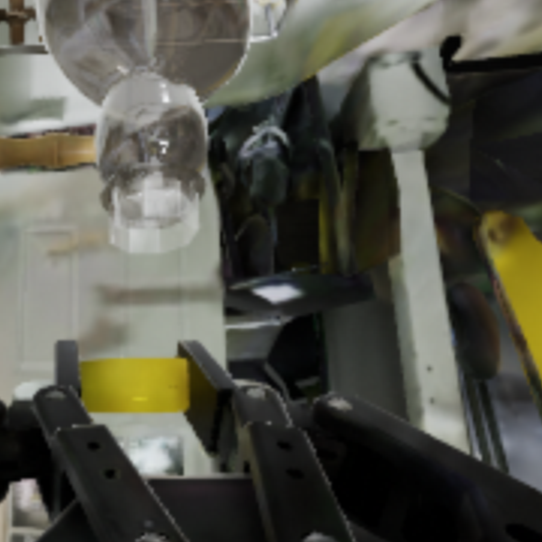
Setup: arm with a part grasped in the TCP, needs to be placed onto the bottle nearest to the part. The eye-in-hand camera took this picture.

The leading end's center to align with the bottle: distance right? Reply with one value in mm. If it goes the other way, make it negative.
8

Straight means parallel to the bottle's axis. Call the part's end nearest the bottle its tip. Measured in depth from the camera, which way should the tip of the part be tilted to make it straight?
Away from the camera

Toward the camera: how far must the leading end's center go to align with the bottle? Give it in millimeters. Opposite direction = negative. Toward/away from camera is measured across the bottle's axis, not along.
4
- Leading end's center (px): (132, 360)
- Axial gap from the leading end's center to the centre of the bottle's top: 41 mm
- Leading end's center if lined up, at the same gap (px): (156, 357)
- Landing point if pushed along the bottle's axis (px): (130, 243)
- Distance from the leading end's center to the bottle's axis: 9 mm
